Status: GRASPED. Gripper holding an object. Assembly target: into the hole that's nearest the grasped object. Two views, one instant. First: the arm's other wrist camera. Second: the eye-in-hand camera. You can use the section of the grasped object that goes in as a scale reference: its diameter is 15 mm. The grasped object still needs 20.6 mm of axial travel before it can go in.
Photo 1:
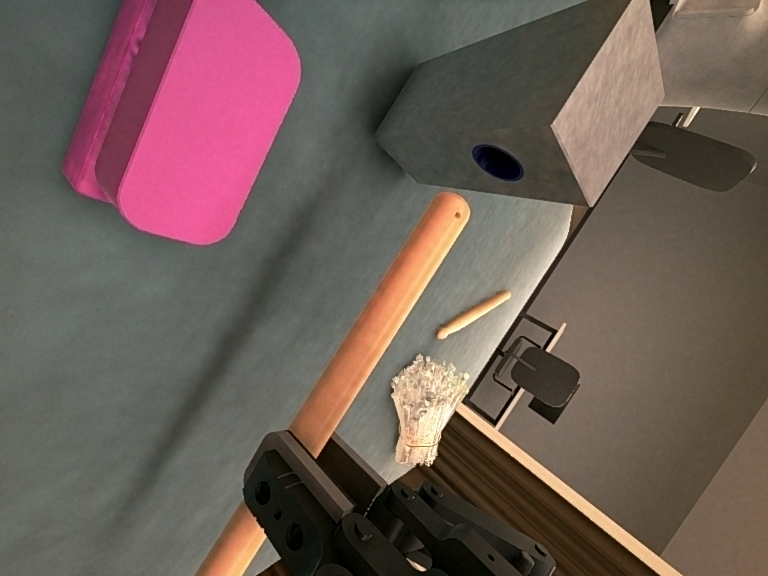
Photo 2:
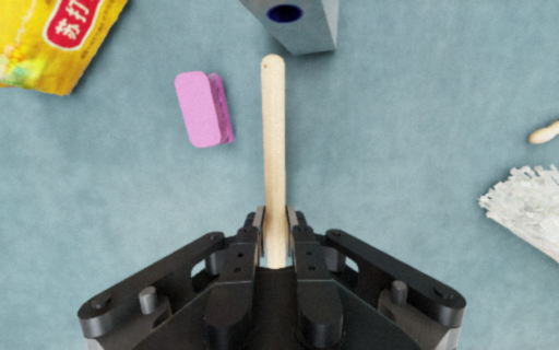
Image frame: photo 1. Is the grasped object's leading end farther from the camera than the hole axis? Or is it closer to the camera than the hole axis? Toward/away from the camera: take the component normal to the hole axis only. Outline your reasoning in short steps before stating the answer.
Photo 1: leading end at (457, 197), hole at (497, 163)
Photo 2: leading end at (272, 55), hole at (284, 14)
Let g be the gap along the axis, d the offset away from photo 1's camera, and s the offset to the right in photo 1
s ≈ -5.5 mm
In photo 1 it looks 15.8 mm out along the axis: 0.9 g + 0.44 d + 0.01 s = 15.8
In photo 2 it looks -7.9 mm across the axis (right is positive): 0.87 d + 0.49 s = -7.9
Solving: g = 20.5 mm, d = -6.0 mm
Answer: Closer
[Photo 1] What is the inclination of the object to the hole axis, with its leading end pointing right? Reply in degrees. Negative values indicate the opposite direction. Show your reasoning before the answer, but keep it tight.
Leading end at (457, 197)
50 mm back along its center line: (384, 312)
If it were straight, that would be at (384, 312)
The difference has a component of 0.3 px right
At about 2.71 px/mm, that's 0.3 / 2.71 = 0.1 mm
Its rear end leans asin(0.1 / 50) = 0° that way
Answer: 0
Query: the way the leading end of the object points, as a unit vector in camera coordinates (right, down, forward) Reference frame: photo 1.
[0.53, -0.84, -0.02]
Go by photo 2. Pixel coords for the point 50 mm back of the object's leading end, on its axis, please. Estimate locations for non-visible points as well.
(274, 136)
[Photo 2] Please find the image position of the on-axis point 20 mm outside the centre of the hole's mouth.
(285, 53)
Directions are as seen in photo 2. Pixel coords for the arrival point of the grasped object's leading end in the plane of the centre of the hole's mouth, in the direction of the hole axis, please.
(271, 16)
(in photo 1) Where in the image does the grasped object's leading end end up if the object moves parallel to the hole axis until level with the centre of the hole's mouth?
(488, 149)
